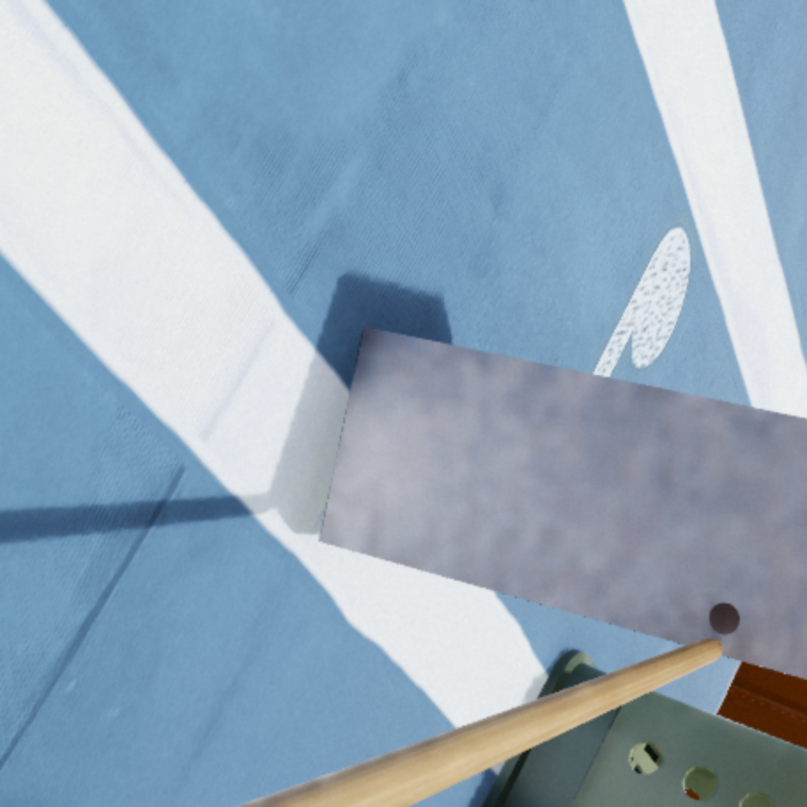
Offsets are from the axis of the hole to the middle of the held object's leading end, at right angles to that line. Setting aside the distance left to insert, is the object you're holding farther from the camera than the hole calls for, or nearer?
Farther

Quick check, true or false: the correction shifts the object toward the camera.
True

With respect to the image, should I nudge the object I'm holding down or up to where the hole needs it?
up

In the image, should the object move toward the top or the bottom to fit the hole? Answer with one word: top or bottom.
top

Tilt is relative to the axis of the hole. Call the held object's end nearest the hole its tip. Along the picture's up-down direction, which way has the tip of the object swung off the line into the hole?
Upward

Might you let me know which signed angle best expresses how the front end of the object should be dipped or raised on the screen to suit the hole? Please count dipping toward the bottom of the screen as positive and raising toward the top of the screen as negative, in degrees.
+5°

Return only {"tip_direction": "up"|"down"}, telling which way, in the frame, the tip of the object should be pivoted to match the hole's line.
{"tip_direction": "down"}
